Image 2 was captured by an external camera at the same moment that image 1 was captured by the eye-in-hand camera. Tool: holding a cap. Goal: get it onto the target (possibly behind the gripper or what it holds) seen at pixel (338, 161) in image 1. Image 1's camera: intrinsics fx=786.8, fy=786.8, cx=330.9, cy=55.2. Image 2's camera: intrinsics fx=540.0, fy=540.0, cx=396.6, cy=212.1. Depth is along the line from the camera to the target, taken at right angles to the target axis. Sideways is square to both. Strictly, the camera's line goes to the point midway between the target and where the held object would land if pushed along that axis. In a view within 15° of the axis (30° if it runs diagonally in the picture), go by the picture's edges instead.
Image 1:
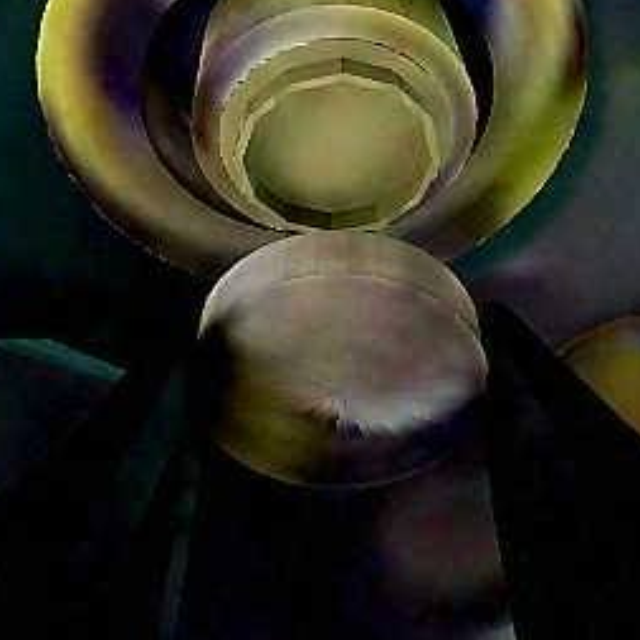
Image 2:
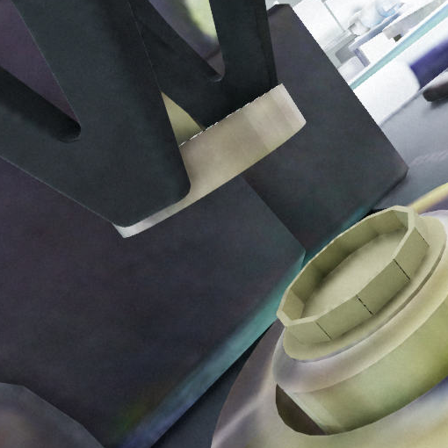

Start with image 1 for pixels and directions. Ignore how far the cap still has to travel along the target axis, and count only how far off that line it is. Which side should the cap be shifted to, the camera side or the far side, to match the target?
The camera side, 11 mm.
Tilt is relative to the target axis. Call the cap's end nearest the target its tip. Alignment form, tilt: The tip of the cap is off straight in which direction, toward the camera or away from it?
The tip is off straight by 5° away from the camera.
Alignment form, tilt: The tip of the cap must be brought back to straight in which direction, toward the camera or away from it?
The tip must be brought back 5° toward the camera.
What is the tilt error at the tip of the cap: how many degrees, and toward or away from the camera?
5° away from the camera
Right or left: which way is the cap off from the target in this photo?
It's off to the left.
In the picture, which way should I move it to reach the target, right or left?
right
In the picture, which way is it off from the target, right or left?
left
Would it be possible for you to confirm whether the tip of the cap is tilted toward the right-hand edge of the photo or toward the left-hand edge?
It is tilted toward the right-hand edge.
